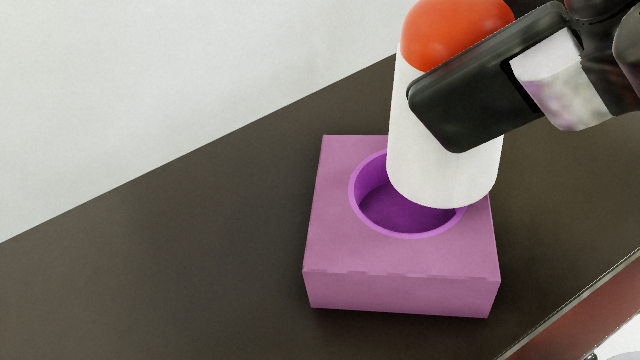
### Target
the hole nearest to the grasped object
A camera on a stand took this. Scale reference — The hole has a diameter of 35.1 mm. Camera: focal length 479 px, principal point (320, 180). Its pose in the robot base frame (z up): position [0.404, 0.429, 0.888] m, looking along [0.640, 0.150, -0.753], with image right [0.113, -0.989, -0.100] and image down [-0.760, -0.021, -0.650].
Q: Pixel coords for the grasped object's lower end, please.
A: (439, 171)

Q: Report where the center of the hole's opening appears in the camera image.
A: (407, 188)

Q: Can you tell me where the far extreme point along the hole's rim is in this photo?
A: (412, 150)

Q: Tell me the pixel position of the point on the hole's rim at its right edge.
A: (463, 194)

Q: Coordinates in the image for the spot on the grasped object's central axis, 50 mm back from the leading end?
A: (457, 30)

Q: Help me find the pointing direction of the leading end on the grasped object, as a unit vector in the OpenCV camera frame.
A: [0.09, 0.69, 0.72]

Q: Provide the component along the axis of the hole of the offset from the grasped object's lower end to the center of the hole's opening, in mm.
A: 3 mm

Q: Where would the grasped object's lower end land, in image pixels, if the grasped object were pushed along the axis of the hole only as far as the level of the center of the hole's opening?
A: (438, 178)

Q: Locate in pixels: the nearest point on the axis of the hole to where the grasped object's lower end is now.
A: (408, 181)

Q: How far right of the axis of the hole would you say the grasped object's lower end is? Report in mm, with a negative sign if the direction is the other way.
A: 10

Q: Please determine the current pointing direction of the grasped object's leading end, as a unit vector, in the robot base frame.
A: [-0.05, 0.00, -1.00]

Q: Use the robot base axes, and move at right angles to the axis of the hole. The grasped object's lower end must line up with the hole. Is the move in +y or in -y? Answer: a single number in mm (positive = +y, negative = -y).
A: 10

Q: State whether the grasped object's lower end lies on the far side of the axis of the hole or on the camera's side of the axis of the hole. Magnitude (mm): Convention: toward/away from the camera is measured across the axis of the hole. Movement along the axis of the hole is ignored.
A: far side, 6 mm

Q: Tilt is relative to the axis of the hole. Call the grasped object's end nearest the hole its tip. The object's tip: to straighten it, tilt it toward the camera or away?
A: Away, by 3°.

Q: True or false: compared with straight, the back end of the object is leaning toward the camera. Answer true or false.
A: false

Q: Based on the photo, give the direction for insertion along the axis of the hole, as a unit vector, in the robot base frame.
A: [0.00, 0.00, -1.00]

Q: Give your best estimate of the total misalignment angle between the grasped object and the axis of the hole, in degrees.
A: 3°
